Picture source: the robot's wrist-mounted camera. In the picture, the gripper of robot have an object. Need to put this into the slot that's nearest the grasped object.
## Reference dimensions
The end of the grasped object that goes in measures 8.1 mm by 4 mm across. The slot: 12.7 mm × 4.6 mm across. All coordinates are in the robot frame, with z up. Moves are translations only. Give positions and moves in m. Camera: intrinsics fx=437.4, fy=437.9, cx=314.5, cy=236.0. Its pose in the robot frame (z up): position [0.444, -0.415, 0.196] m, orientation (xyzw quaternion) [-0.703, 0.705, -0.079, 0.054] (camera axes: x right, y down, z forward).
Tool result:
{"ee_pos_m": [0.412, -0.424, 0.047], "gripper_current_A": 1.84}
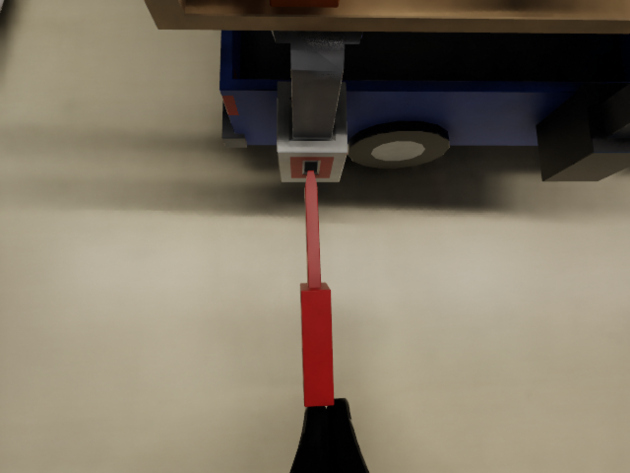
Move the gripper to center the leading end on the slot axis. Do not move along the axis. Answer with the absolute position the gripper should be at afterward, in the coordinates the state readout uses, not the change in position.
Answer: [0.412, -0.424, 0.042]
